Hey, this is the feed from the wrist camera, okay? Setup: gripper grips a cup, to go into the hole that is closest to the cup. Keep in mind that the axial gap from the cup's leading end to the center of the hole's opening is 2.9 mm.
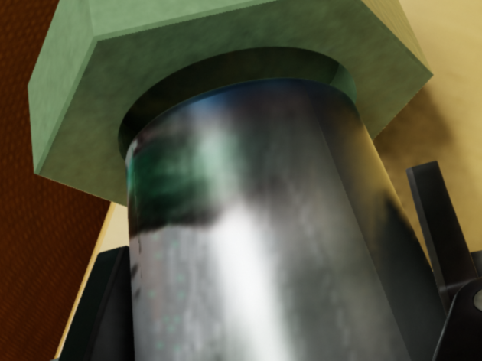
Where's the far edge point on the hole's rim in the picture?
[255, 179]
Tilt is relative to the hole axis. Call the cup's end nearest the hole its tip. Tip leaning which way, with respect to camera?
Toward the camera.
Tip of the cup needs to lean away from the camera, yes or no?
Yes
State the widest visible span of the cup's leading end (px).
232 px
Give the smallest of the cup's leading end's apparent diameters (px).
99 px
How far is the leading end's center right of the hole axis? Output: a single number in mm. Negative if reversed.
0
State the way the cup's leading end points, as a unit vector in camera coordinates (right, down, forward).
[-0.25, -0.84, 0.49]
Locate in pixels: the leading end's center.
[241, 134]
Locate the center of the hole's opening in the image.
[240, 124]
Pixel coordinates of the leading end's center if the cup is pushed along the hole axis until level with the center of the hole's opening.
[238, 124]
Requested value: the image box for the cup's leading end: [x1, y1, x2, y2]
[125, 73, 351, 184]
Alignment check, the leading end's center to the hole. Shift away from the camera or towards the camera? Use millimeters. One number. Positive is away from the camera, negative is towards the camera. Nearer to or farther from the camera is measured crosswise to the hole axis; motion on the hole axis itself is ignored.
0
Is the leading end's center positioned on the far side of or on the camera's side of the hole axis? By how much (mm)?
0 mm
